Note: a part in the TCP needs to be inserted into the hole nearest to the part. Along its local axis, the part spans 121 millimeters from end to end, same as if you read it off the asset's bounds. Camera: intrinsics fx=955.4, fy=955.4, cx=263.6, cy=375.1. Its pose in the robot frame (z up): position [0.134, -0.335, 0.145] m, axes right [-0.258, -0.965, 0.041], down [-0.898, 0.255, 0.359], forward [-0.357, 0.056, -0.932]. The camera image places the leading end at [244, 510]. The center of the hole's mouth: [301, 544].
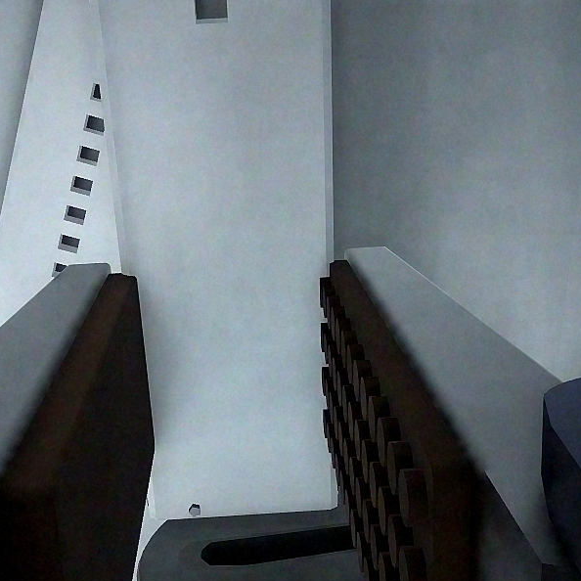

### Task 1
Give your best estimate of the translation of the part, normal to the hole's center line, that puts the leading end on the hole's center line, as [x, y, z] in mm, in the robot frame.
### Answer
[-0.9, -6.0, 5.2]
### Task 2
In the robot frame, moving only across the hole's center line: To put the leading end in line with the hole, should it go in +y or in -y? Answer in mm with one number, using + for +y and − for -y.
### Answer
-6
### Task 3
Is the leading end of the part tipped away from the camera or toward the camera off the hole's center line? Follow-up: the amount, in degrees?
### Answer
Away, 6°
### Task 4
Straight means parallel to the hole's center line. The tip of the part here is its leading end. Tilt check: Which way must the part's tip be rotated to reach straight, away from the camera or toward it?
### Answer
The tip must be rotated 6° toward the camera.
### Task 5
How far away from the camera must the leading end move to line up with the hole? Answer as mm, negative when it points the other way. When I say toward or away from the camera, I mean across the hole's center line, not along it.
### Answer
-5
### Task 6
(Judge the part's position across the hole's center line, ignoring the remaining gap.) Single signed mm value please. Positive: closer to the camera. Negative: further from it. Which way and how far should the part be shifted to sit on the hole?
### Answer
5
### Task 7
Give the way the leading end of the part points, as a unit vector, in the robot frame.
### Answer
[-0.97, 0.21, -0.10]
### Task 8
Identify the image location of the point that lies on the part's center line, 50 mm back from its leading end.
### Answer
[214, 65]
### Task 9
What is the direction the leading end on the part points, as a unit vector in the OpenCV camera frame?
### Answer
[0.04, 0.89, 0.45]
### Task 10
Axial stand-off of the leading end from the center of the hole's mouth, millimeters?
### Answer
2 mm
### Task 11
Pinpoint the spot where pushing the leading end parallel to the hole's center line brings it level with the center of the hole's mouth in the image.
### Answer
[246, 527]
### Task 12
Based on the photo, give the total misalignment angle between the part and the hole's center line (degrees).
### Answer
7°
